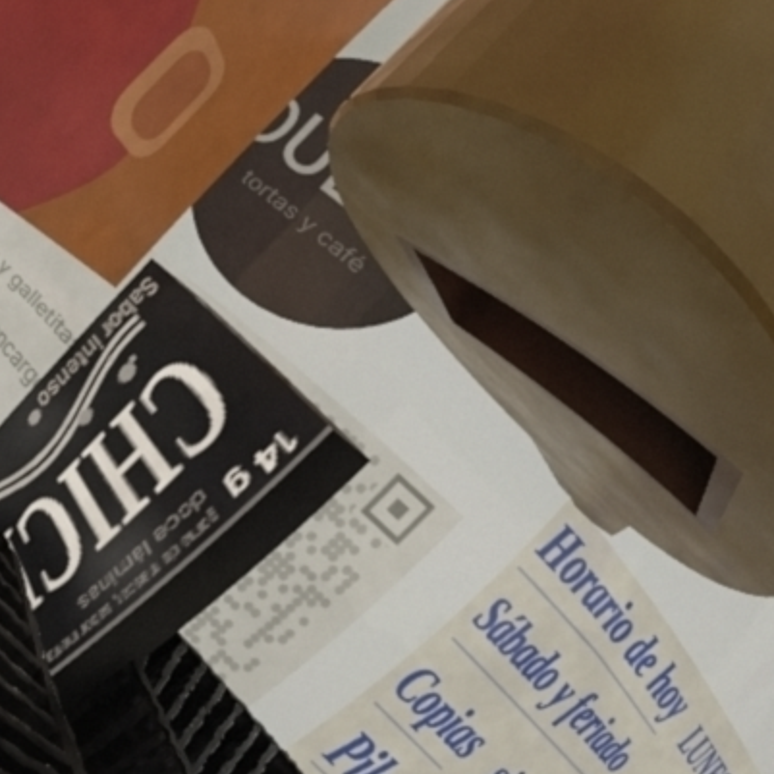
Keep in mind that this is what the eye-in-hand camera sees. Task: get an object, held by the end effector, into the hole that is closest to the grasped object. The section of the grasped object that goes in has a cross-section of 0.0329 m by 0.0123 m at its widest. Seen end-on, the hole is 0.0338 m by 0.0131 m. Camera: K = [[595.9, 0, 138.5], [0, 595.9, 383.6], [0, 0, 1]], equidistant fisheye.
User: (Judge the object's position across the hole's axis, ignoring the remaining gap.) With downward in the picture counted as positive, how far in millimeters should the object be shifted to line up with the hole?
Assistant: +23.3 mm
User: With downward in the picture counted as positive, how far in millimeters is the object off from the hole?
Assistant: -23.3 mm
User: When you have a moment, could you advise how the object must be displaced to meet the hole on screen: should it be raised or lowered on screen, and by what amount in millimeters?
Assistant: Lowered, 23.3 mm
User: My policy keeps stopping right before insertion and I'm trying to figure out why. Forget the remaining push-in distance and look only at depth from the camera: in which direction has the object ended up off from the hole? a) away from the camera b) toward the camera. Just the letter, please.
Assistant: a
